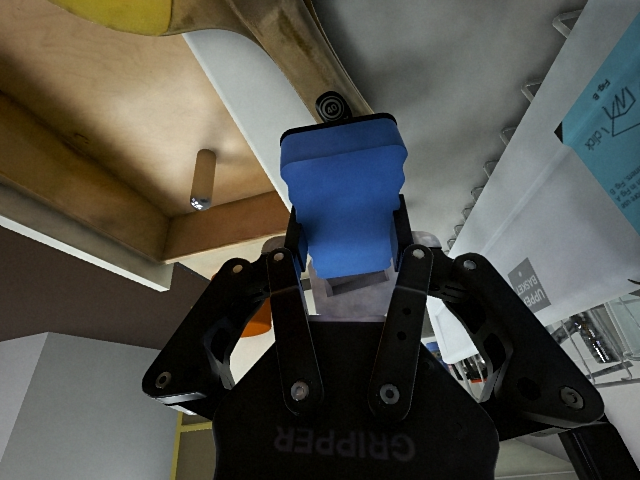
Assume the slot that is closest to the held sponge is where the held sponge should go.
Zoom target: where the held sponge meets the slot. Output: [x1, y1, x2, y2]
[190, 70, 480, 360]
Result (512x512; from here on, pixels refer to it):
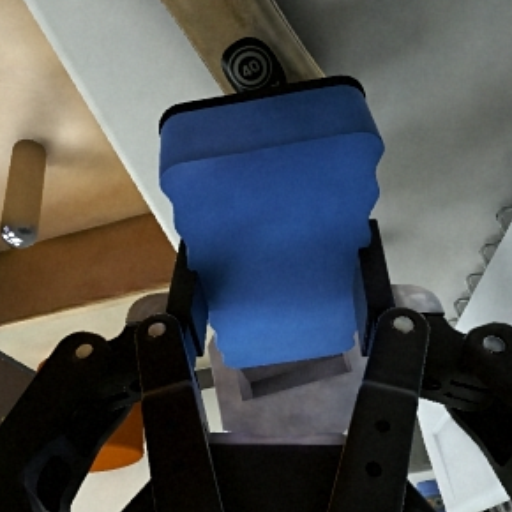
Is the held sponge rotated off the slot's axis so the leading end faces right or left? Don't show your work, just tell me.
left
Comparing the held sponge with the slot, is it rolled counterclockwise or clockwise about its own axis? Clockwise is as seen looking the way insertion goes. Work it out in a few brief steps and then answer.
Across its leading end, its midline runs from [231, 347] to [342, 330]
Matched to the slot, that would run from [232, 351] to [340, 326]
So it's rolled about 5° clockwise
Answer: clockwise
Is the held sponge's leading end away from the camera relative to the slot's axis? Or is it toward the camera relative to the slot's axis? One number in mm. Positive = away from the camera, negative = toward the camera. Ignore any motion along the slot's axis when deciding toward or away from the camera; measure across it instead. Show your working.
Leading end at [286, 338], slot at [290, 365]
Gap along the axis ≈ 34.8 mm
Pushed straight in, it lands at [298, 367]
Its miss has a component of 5.0 px toward the camera
Scale that way ≈ 1.99 px/mm
Offset = 5.0 / 1.99 = 2.5 mm
Answer: -2.5
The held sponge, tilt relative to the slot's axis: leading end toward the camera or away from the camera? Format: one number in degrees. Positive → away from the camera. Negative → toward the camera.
-3
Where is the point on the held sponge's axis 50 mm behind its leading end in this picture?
[278, 265]
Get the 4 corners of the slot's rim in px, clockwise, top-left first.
[233, 360], [338, 329], [353, 371], [242, 402]
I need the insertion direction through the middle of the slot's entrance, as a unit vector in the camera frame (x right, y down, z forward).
[0.26, 0.46, 0.85]
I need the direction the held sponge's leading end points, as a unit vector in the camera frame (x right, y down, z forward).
[0.15, 0.55, 0.82]
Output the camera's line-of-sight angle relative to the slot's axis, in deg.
22°
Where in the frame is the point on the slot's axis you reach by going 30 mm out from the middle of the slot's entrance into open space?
[280, 340]
